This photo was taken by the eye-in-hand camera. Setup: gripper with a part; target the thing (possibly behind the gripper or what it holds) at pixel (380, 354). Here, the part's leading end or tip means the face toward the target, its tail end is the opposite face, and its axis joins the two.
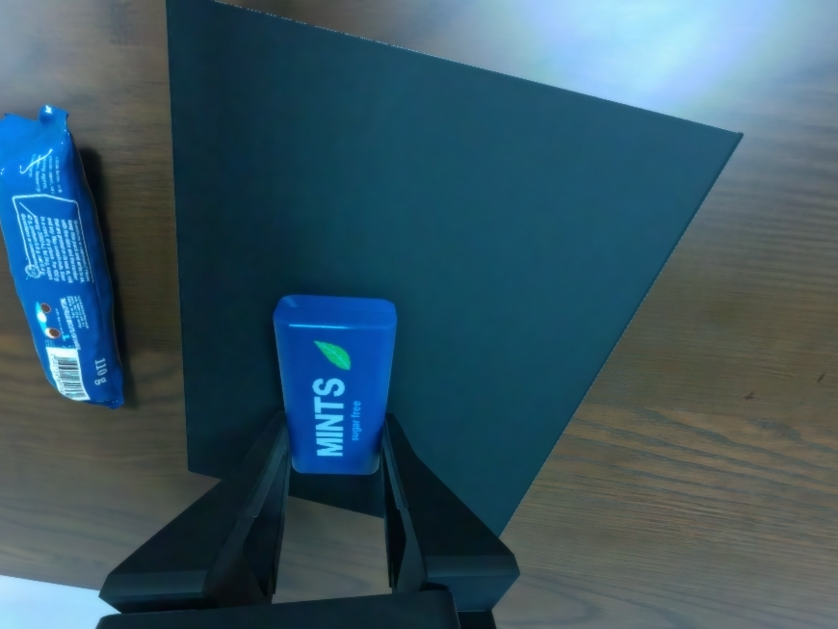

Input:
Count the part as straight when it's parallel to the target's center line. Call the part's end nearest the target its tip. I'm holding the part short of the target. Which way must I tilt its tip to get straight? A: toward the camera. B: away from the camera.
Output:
B

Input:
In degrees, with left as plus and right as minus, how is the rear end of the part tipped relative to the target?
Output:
-10°

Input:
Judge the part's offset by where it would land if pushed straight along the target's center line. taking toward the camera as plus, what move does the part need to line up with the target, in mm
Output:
+12 mm

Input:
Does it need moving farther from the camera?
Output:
No.

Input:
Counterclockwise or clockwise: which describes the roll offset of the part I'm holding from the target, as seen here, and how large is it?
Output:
Counterclockwise, 8°.

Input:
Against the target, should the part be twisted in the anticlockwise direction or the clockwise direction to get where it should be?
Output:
clockwise

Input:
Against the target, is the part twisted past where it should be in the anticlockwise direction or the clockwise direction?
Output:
anticlockwise

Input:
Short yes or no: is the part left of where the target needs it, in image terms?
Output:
Yes
